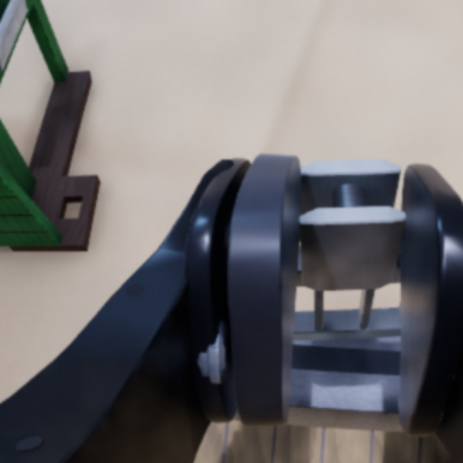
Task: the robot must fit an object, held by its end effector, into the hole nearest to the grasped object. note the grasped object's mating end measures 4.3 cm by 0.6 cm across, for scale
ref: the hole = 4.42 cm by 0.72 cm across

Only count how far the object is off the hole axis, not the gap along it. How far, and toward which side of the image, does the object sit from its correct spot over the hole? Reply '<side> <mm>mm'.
left 2.0mm
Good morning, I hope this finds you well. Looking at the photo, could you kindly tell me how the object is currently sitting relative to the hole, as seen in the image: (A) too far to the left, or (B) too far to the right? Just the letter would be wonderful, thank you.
A
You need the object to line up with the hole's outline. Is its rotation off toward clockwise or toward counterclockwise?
It's off toward counterclockwise.
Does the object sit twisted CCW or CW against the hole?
It sits twisted 6° CCW.
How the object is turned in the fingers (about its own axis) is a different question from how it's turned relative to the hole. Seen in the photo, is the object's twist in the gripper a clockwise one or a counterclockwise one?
It's a counterclockwise twist.
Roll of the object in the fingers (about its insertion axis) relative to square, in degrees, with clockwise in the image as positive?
-5°
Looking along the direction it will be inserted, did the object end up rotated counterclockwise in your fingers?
Yes
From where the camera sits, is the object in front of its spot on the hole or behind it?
behind
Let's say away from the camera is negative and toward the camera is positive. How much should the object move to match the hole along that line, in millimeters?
+2.2 mm
